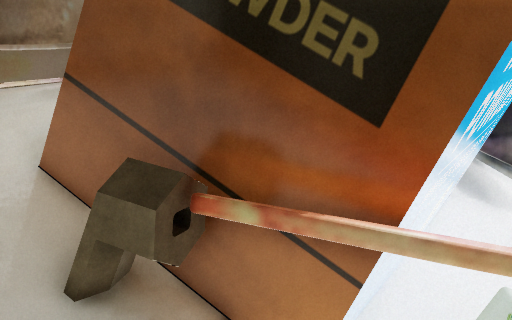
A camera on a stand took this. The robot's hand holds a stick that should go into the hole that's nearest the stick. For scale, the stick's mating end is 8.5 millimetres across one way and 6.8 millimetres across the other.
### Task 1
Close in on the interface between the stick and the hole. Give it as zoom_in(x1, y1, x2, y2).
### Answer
zoom_in(140, 150, 250, 260)
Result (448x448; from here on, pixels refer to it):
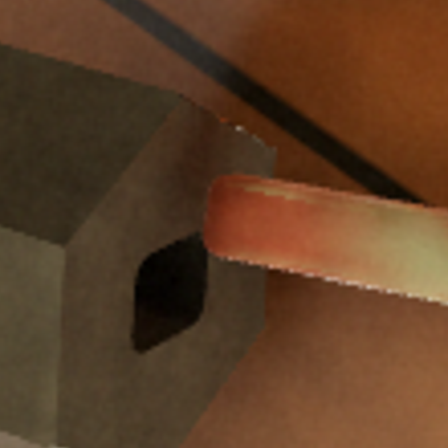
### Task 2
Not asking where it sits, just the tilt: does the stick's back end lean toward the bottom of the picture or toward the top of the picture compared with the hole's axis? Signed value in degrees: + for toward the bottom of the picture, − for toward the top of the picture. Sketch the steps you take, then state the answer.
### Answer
Leading end at (211, 211)
10 mm back along its center line: (320, 231)
If it were straight, that would be at (311, 241)
The difference has a component of 12.5 px toward the top of the picture
At about 12.14 px/mm, that's 12.5 / 12.14 = 1.0 mm
Its back end leans asin(1.0 / 10) = 6° that way, so its leading end points toward the bottom of the picture
Answer: -6
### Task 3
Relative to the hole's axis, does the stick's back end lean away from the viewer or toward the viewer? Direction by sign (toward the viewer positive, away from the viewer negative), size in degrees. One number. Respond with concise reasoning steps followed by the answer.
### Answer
If it were straight, the stick would be seen about 59° from end-on
It's seen about 66° from end-on
Its back end leans 66 - 59 = 7° away from the viewer, so its leading end points toward the viewer
Answer: -7
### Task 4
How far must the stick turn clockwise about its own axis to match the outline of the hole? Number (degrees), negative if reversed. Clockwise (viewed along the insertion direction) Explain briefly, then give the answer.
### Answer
Across its leading end, its midline runs from (205, 251) to (217, 171)
Matched to the hole, that would run from (210, 249) to (212, 173)
So it's rolled about 15° clockwise
Answer: -15
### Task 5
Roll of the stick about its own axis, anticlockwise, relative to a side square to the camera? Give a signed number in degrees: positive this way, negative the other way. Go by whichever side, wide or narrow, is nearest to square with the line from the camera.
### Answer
7
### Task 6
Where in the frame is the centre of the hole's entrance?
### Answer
(170, 291)
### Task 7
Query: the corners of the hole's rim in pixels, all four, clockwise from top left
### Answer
(136, 260), (210, 225), (203, 320), (130, 359)
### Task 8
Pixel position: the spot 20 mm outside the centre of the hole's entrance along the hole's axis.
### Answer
(371, 356)
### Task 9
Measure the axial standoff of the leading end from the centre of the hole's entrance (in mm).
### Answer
2.3
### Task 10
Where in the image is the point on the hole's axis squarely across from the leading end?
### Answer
(193, 298)
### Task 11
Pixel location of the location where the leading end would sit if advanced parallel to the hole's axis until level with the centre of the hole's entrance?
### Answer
(189, 204)
